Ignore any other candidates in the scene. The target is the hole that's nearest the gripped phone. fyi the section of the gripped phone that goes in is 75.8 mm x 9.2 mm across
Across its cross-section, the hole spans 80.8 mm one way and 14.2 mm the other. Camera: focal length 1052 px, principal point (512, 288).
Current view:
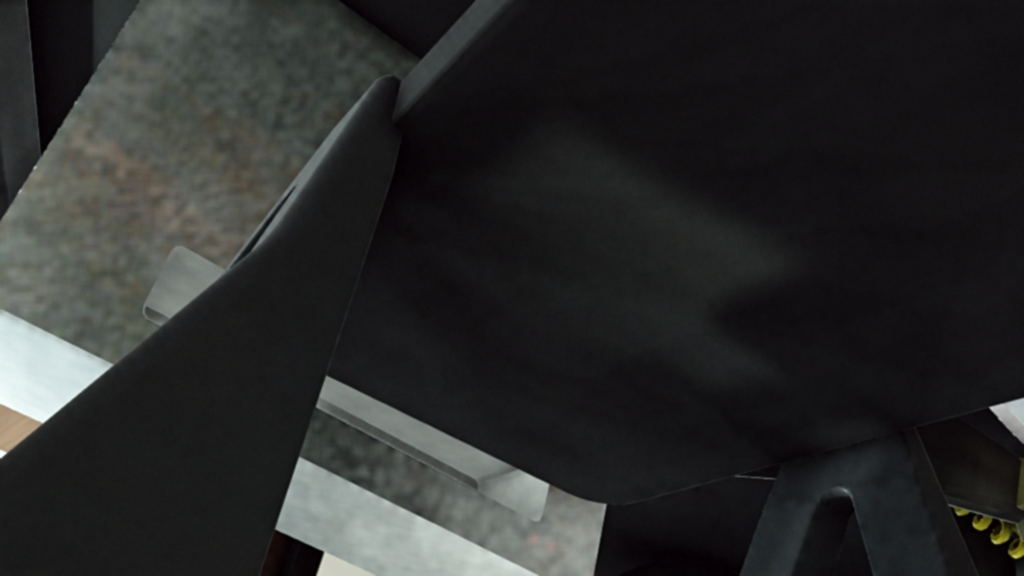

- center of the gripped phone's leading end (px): (427, 399)
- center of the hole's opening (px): (370, 393)
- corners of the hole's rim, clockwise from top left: (175, 241), (555, 455), (540, 524), (138, 314)
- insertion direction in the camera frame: [-0.60, 0.33, 0.73]
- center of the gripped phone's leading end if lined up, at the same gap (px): (409, 372)
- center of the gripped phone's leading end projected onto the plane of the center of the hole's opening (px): (387, 418)
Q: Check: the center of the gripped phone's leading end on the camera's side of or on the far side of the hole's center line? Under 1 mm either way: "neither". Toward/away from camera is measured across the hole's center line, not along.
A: neither
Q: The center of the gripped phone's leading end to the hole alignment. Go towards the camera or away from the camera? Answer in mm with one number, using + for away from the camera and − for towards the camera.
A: -0.8
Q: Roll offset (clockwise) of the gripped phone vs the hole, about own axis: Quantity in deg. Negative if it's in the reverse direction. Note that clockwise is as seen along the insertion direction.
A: 0
